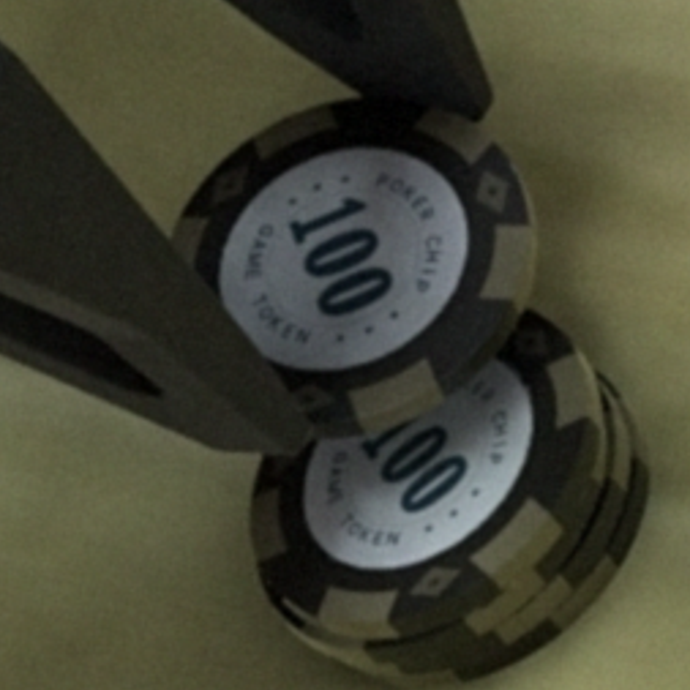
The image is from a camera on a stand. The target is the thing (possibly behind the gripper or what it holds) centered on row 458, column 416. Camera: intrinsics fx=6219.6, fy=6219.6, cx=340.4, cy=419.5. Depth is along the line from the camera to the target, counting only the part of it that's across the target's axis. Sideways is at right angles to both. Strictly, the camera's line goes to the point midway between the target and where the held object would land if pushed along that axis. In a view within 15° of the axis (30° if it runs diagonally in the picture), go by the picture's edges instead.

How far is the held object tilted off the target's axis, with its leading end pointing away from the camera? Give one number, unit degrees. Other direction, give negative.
12
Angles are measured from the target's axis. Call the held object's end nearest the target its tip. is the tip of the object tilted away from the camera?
yes
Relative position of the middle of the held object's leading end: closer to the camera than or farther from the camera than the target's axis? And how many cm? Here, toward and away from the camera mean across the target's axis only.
1.5 cm farther
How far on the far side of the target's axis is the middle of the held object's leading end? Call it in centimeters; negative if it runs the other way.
1.5
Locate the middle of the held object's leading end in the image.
x=352, y=274
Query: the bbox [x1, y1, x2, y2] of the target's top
[249, 296, 586, 623]
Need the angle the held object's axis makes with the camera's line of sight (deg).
37
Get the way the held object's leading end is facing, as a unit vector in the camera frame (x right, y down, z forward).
[0.30, 0.50, 0.81]
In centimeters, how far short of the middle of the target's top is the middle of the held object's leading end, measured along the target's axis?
1.2 cm
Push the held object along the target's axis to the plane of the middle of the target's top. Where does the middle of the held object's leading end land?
x=405, y=336
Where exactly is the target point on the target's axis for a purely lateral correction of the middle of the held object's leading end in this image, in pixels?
x=361, y=396
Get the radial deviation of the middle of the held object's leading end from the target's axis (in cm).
1.7
